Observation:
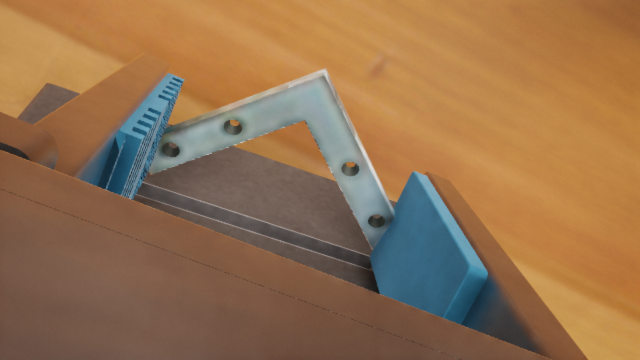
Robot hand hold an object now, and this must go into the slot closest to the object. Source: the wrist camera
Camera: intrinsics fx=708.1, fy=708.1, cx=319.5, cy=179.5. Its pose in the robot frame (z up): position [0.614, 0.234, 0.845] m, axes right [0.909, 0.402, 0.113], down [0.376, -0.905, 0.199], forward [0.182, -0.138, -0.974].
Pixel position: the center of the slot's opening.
[259, 227]
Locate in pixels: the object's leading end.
[264, 211]
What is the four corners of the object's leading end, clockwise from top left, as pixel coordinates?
[147, 168], [377, 246], [377, 252], [145, 173]
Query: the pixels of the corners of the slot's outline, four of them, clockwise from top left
[137, 181], [375, 258], [376, 271], [132, 192]
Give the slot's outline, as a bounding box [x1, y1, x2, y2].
[132, 181, 376, 271]
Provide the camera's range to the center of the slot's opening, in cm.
15.0 cm
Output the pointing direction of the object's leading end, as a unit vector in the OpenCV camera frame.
[-0.35, 0.74, 0.57]
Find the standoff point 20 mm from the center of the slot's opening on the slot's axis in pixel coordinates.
[292, 150]
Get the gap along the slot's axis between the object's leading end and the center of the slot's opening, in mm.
4.3
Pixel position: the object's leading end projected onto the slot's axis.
[266, 211]
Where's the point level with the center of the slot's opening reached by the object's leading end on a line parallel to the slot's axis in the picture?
[258, 226]
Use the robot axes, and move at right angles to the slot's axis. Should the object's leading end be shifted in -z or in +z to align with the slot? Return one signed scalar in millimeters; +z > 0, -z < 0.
0.0
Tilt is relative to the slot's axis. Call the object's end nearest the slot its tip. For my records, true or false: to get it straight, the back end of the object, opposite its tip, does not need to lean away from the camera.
False
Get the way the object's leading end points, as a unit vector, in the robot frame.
[0.06, -0.89, -0.44]
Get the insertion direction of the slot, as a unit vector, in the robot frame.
[0.06, -0.93, -0.37]
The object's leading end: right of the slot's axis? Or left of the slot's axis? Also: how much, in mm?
0.3 mm left
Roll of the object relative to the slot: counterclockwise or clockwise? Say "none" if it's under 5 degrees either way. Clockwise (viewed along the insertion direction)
none
